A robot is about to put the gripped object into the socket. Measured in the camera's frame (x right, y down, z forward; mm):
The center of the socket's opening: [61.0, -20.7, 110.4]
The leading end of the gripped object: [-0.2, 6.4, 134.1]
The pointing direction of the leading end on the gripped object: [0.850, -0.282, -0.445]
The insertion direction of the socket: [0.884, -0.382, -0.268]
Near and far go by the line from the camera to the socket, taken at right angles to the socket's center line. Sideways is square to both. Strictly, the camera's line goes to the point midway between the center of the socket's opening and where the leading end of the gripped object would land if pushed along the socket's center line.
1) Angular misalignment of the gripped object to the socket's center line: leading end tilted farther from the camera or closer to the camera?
closer

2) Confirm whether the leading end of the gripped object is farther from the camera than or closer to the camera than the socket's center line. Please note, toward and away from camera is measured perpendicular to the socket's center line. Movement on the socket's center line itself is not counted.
farther

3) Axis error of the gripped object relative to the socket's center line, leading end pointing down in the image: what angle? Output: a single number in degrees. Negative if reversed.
5

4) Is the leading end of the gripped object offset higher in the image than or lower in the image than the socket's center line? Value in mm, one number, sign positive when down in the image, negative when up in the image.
0
